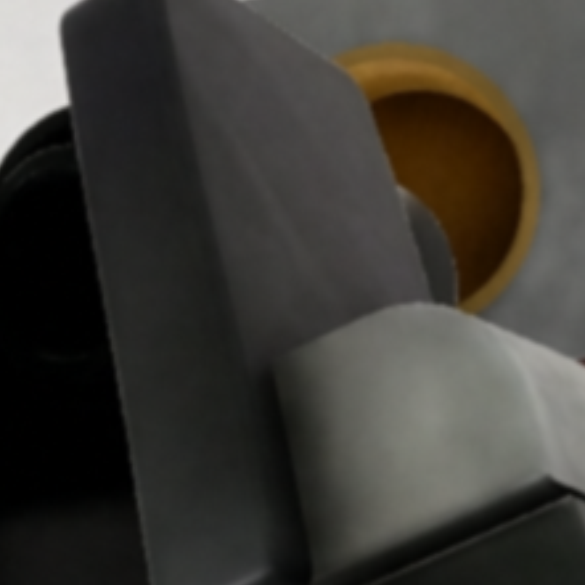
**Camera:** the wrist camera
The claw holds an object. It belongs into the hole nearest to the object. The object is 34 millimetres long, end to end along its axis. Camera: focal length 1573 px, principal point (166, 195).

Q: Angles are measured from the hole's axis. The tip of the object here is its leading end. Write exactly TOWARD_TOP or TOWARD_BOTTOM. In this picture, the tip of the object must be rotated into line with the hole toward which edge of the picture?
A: TOWARD_TOP

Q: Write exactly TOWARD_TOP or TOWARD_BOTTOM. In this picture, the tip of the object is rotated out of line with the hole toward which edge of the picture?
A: TOWARD_BOTTOM

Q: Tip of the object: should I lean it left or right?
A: Left.

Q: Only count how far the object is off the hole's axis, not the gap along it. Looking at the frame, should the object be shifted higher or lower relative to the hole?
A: Higher

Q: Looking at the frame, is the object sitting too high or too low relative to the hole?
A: Too low

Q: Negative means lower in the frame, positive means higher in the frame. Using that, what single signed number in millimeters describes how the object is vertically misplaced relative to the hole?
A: -8.7 mm
